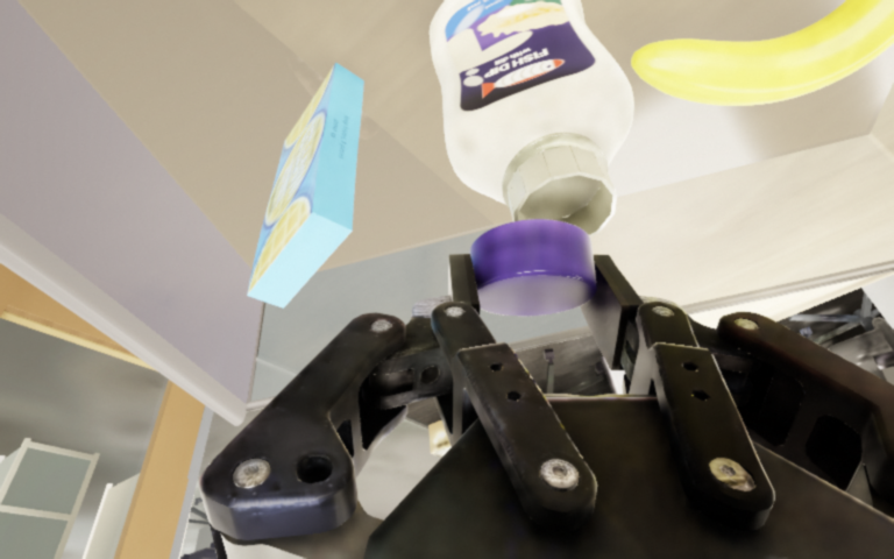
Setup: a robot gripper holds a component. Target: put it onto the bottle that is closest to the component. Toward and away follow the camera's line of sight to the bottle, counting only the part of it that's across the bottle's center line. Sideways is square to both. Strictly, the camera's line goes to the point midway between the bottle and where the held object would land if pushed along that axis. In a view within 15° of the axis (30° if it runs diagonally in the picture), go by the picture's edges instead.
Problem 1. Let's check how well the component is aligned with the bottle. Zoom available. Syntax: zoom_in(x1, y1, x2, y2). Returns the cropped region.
zoom_in(320, 60, 650, 390)
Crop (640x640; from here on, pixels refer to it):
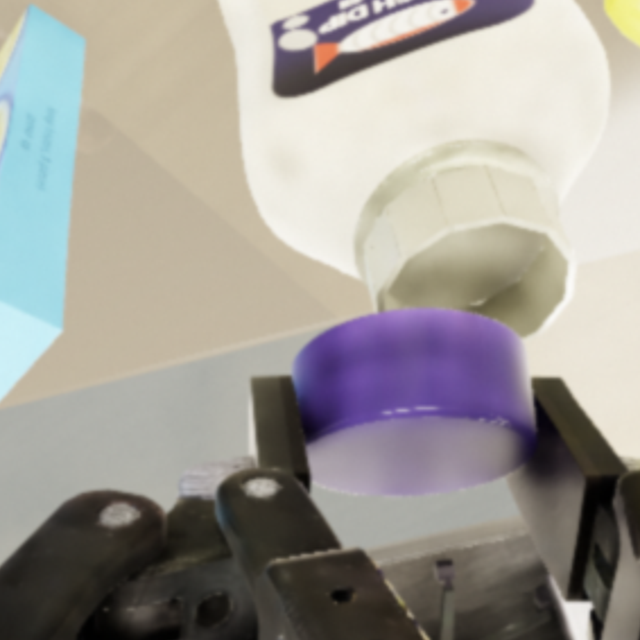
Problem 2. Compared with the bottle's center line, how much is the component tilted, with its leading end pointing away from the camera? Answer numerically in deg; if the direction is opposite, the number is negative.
-15.4
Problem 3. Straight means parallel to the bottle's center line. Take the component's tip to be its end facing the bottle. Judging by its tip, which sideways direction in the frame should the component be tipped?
Left
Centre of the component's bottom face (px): (404, 364)
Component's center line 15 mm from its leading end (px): (411, 446)
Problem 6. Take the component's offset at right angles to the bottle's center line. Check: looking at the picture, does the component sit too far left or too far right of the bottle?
Too far left
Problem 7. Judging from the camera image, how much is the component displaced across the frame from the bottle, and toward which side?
15.0 mm toward the left
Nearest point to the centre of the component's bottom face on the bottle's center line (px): (493, 349)
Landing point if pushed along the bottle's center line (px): (391, 312)
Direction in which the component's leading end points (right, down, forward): [-0.01, -0.93, 0.37]
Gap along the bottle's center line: 12.9 mm
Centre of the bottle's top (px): (475, 297)
